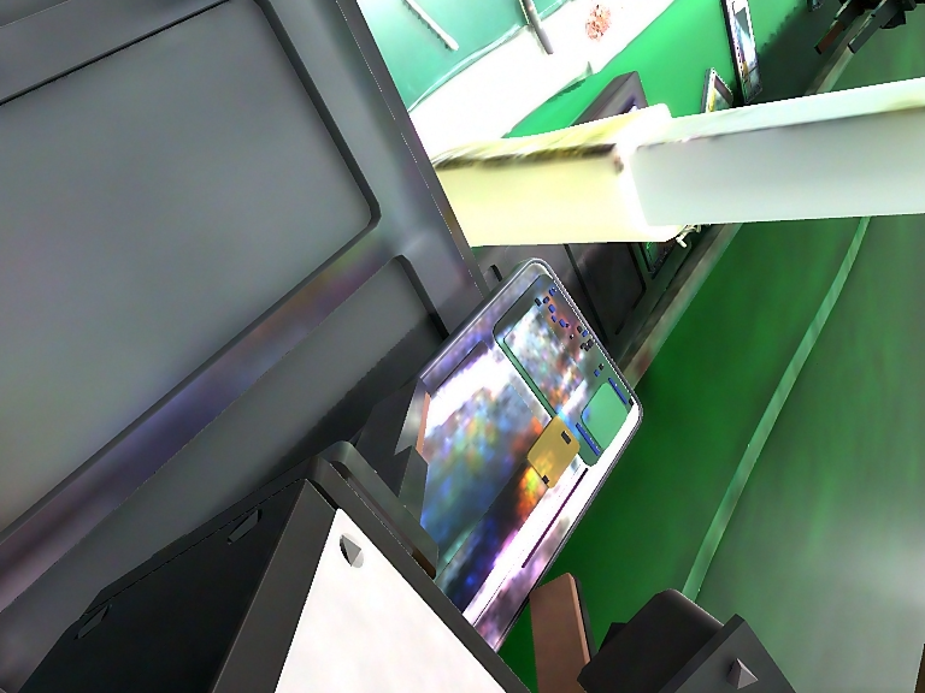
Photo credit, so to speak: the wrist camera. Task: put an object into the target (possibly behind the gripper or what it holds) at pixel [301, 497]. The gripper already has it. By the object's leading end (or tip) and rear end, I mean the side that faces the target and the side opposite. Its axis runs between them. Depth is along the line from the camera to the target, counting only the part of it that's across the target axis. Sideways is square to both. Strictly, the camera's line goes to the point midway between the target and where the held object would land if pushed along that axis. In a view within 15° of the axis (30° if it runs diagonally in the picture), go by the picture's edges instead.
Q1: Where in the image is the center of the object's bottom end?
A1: (455, 500)
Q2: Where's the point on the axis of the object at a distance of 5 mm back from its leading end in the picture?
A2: (464, 501)
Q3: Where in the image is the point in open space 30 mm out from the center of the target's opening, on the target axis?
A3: (356, 516)
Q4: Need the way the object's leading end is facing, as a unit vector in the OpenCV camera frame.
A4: [-0.58, 0.14, 0.80]
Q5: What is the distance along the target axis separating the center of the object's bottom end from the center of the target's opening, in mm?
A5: 46.6 mm
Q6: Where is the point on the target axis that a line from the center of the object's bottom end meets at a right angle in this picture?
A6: (391, 528)
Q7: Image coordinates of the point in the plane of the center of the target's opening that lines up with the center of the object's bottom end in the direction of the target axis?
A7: (363, 475)
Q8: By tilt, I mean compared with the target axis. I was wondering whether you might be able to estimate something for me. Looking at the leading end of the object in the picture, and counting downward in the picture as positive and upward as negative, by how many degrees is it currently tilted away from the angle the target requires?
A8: +5.6°
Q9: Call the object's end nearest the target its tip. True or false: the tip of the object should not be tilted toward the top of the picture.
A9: False
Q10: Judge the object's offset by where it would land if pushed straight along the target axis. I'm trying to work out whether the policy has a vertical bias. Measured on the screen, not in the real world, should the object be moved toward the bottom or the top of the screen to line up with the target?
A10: Bottom
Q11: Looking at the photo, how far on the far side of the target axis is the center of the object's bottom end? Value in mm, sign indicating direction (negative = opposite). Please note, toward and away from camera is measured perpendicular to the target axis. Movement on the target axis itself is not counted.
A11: 22.9
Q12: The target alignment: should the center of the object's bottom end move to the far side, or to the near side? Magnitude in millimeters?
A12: Near side, 22.9 mm
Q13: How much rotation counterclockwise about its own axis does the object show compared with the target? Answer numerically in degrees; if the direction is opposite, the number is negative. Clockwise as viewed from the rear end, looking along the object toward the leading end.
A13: -0.2
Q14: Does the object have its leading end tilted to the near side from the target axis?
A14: No
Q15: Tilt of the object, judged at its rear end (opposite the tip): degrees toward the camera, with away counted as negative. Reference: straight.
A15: 13.4°
